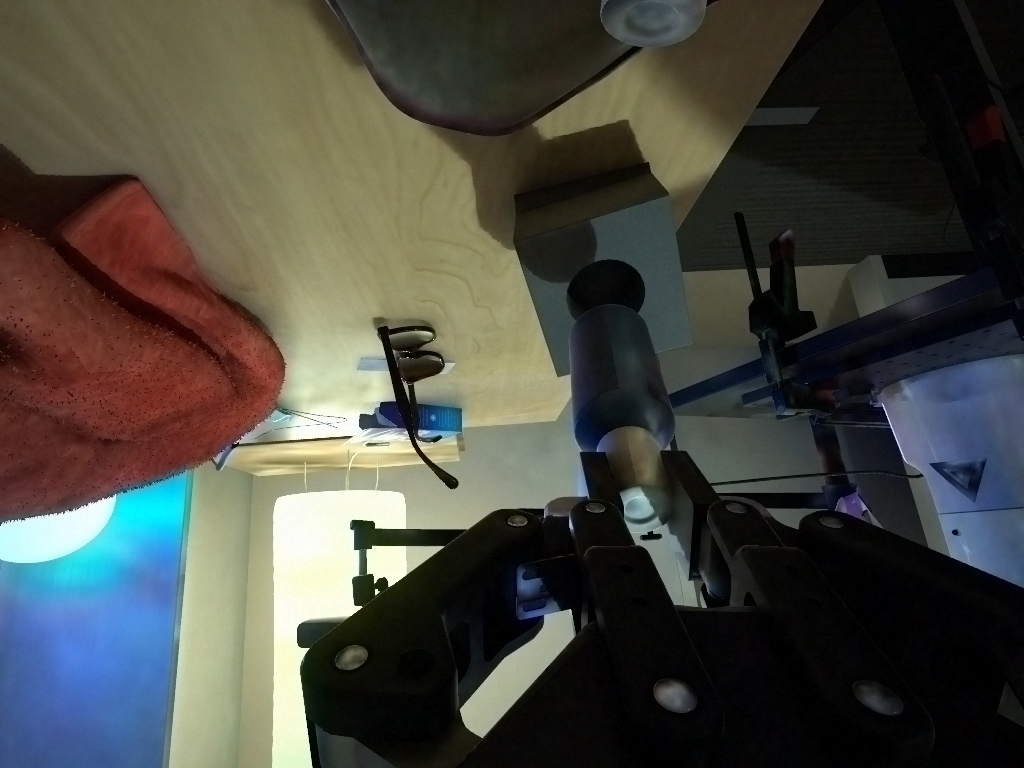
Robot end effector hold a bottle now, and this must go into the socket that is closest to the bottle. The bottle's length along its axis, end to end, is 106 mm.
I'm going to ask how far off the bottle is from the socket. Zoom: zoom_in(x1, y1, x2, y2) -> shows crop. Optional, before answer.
zoom_in(410, 230, 870, 690)
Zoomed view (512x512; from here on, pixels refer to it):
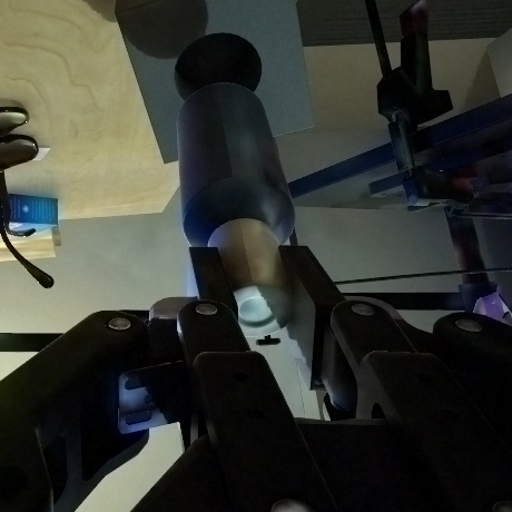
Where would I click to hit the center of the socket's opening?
(217, 73)
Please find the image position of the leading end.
(220, 119)
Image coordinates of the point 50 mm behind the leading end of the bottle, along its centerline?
(235, 190)
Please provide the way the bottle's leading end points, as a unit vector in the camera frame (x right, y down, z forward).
[0.05, -0.55, 0.83]
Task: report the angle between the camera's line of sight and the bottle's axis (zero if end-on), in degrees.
29°
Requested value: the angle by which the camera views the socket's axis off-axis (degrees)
25°
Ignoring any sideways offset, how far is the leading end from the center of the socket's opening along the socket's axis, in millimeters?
31.4 mm
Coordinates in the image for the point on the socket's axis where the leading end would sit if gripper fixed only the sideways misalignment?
(226, 105)
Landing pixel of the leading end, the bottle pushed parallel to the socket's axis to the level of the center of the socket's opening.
(212, 86)
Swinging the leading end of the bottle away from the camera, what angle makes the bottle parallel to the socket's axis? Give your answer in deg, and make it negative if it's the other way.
+1
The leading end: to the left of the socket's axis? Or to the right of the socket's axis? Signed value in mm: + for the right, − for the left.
-3.7
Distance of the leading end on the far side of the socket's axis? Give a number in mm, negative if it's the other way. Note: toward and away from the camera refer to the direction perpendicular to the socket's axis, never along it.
+5.6
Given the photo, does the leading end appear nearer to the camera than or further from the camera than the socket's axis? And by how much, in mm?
further, 5.6 mm
